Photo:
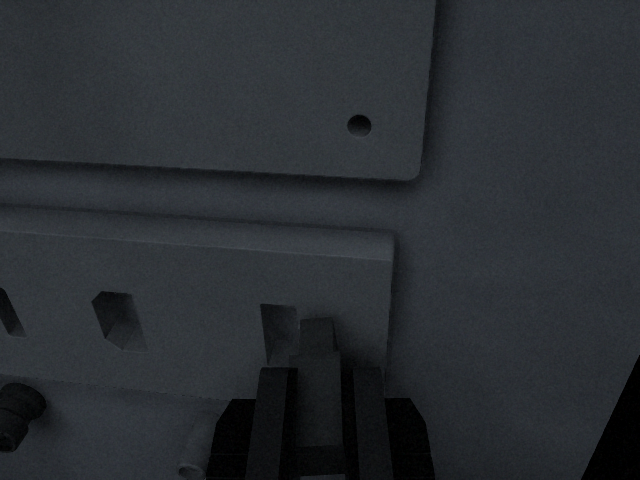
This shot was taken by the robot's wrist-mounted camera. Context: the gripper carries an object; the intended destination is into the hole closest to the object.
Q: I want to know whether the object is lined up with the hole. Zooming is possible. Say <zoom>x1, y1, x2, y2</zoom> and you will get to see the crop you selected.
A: <zoom>210, 260, 430, 480</zoom>
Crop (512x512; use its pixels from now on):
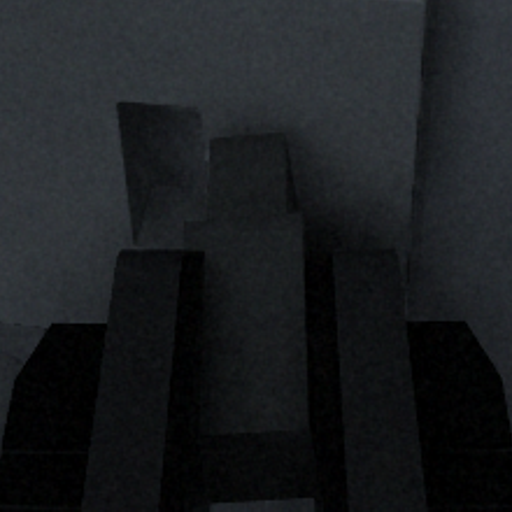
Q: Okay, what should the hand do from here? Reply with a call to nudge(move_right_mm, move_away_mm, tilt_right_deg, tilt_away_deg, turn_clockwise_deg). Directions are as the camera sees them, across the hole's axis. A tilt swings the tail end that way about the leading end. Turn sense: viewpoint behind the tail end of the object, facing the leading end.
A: nudge(-9.0, 2.1, -8, 0, 6)
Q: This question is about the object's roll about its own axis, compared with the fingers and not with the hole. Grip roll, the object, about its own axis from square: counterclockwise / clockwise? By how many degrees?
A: 6 deg counterclockwise
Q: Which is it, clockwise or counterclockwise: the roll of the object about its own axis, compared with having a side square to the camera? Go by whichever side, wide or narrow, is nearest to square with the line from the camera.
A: Counterclockwise
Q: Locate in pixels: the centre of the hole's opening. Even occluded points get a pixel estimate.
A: [165, 183]
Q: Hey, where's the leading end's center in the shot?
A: [261, 204]
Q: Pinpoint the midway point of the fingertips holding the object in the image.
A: [260, 391]
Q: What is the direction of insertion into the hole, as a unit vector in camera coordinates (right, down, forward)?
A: [0.15, -0.59, 0.79]
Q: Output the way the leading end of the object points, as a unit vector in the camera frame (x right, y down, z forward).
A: [0.01, -0.62, 0.79]
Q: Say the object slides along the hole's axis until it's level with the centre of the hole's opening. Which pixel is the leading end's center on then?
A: [264, 191]
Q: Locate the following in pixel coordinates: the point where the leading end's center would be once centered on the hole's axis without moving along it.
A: [161, 196]
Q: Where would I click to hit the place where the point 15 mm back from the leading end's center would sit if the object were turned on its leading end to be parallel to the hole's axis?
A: [233, 342]
